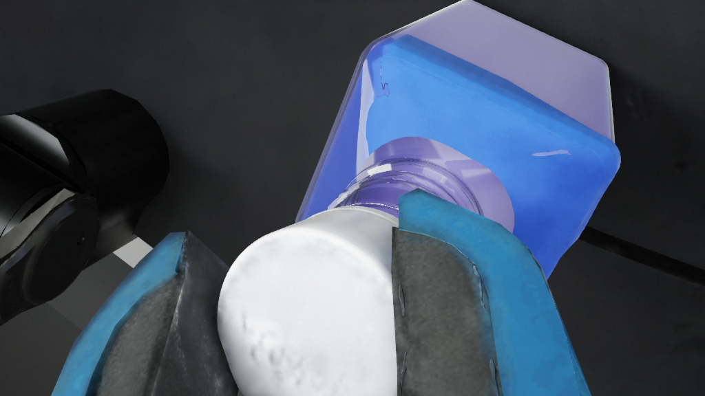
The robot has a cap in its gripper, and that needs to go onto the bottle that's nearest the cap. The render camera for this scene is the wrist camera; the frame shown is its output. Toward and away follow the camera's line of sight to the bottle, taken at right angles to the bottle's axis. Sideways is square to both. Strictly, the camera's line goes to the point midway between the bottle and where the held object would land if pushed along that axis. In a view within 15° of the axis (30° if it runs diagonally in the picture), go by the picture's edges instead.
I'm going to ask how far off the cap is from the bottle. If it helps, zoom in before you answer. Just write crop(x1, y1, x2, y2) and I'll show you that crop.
crop(170, 26, 540, 396)
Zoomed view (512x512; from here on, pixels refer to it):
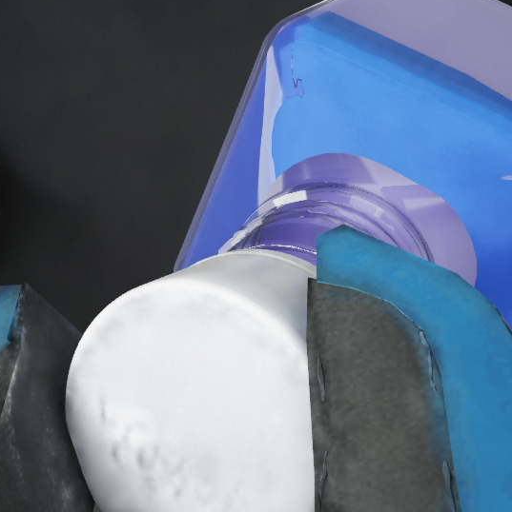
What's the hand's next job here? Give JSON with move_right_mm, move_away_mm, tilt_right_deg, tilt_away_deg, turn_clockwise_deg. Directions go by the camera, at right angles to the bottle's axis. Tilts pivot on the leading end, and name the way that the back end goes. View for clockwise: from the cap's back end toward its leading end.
{"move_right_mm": -0.4, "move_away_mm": -2.8, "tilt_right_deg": 11, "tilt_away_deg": 8, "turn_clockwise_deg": 0}
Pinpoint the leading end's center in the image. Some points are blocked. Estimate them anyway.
(260, 382)
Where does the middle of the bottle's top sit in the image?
(287, 338)
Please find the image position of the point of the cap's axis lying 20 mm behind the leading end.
(199, 422)
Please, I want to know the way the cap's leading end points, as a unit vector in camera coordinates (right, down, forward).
[0.41, -0.12, 0.90]
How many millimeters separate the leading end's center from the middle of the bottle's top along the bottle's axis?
10.0 mm
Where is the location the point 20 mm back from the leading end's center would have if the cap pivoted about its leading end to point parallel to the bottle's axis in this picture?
(212, 455)
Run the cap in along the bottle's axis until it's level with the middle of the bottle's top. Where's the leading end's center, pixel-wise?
(280, 352)
